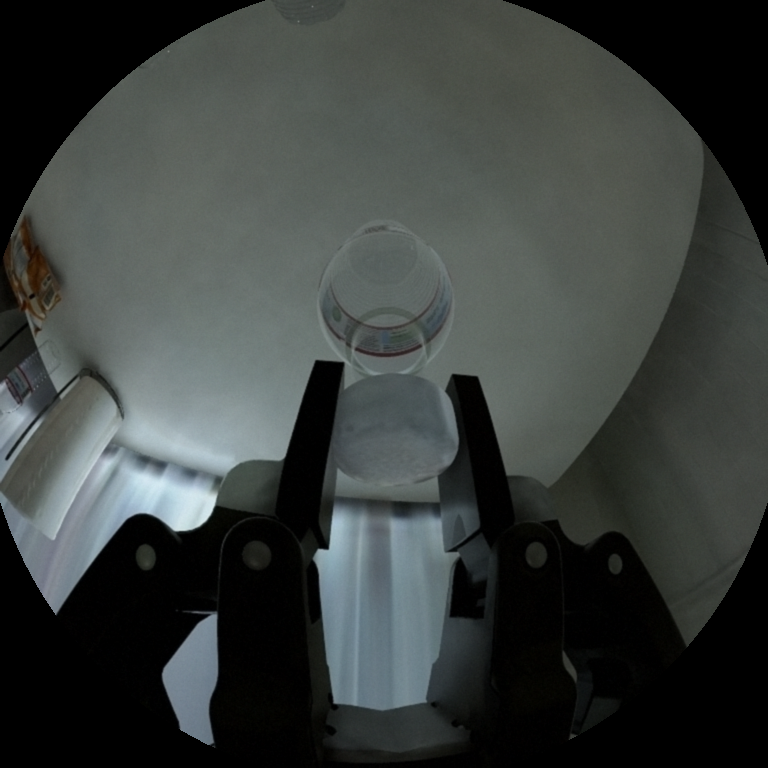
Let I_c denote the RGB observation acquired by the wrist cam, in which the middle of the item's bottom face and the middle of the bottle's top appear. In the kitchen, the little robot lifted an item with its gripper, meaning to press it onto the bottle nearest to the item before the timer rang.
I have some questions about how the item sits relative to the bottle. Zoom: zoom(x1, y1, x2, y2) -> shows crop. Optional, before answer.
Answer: zoom(300, 280, 540, 520)
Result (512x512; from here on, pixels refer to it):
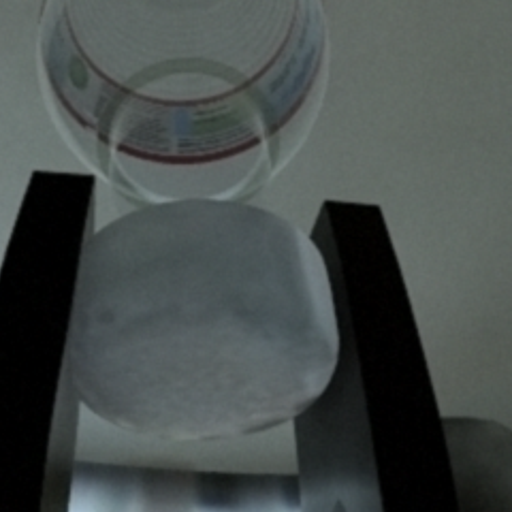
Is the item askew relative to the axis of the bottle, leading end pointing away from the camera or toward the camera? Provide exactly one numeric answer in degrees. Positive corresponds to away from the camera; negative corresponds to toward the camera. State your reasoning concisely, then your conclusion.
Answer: If it were straight, the item would be seen about 44° from end-on
It's seen about 49° from end-on
Its tail end leans 49 - 44 = 5° away from the camera, so its leading end points toward the camera
So: -5
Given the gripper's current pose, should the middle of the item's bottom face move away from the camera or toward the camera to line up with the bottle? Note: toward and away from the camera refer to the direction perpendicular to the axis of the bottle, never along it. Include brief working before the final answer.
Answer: Leading end at [198, 294], bottle at [190, 182]
Gap along the axis ≈ 20.2 mm
Pushed straight on, it lands at [193, 192]
Its miss has a component of 9.9 px away from the camera
Scale that way ≈ 6.13 px/mm
Offset = 9.9 / 6.13 = 1.6 mm
So: Toward
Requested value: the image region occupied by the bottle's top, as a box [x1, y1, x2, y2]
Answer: [107, 108, 271, 247]
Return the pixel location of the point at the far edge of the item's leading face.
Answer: [201, 366]
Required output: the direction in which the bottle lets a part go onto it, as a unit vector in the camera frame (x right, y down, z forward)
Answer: [-0.01, -0.60, 0.80]
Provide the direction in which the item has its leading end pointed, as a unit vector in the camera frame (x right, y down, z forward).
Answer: [0.00, -0.67, 0.74]
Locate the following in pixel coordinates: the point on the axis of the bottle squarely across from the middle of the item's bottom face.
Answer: [195, 284]
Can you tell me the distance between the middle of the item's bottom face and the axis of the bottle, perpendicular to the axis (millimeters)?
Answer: 1.6
